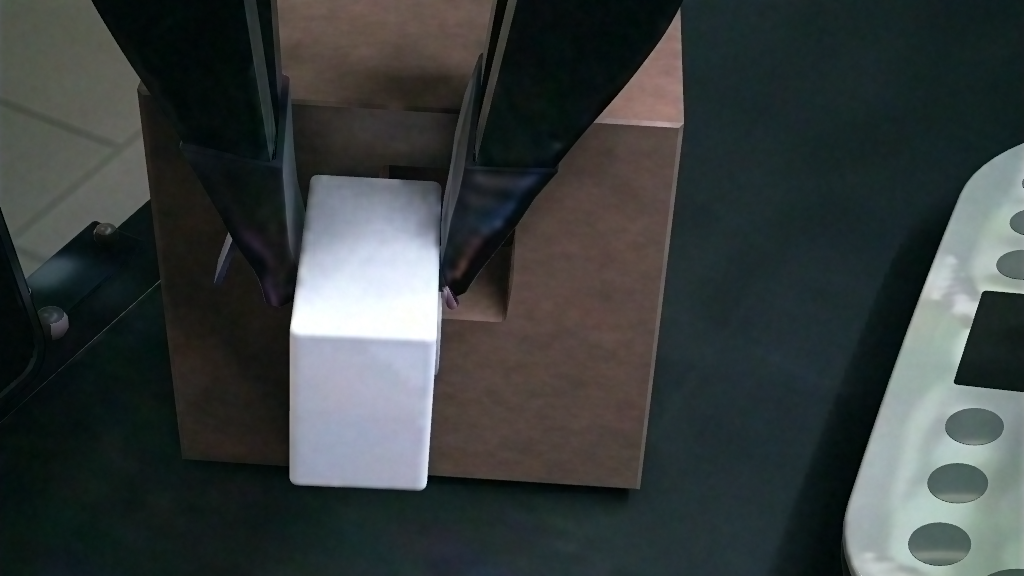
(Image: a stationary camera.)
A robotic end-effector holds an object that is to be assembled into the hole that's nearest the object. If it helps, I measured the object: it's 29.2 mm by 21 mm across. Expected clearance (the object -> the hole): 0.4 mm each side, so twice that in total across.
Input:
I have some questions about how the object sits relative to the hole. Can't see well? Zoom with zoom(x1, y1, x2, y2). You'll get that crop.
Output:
zoom(160, 10, 700, 550)
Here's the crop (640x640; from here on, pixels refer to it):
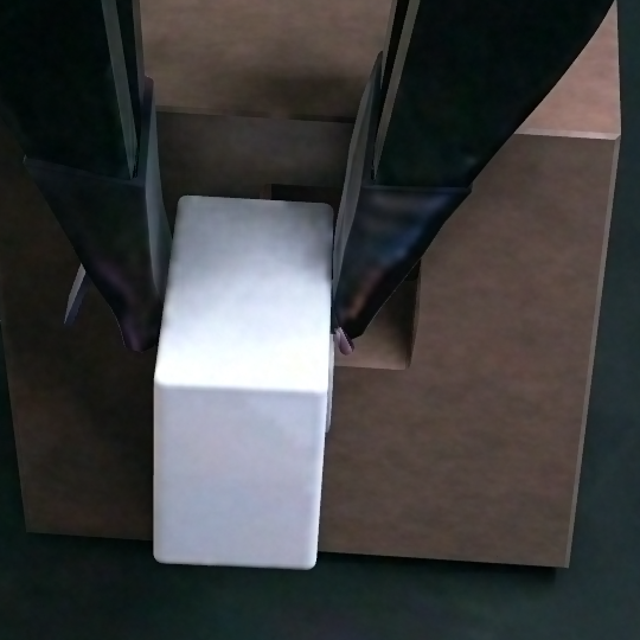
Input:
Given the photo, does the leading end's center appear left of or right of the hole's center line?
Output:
left
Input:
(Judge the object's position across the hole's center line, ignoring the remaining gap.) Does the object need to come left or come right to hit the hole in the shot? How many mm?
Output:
Right, 10.7 mm
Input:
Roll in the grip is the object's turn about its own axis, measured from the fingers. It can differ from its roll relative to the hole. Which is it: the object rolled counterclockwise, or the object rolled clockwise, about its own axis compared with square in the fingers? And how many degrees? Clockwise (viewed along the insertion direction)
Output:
counterclockwise, 1°
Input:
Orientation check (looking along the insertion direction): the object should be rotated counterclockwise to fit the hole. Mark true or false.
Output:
True
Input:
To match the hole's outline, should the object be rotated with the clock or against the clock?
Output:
against
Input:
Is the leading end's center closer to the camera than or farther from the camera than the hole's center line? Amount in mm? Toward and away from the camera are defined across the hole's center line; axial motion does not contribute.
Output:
closer, 0.5 mm
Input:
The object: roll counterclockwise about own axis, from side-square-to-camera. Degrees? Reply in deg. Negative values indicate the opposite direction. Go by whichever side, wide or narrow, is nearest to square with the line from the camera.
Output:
2
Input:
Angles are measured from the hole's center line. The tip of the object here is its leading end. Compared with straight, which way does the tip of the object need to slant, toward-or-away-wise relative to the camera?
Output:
Toward the camera
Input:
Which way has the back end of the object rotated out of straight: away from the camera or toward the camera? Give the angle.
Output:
Toward the camera, 3°
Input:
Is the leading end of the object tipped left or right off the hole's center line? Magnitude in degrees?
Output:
left, 4°
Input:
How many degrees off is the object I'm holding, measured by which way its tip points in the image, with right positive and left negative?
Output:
-4°
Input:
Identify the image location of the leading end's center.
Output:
(252, 289)
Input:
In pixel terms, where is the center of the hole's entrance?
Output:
(337, 279)
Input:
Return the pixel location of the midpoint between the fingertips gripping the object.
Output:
(248, 333)
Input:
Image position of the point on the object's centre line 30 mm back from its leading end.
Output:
(240, 442)
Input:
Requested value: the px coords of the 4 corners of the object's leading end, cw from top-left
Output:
(178, 190), (334, 199), (322, 380), (176, 372)
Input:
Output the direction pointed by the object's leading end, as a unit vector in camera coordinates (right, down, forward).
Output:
[-0.01, -0.61, 0.79]
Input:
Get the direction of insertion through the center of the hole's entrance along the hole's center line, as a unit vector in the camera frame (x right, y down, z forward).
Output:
[0.06, -0.64, 0.76]
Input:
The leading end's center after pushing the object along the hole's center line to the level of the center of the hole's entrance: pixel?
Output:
(257, 264)
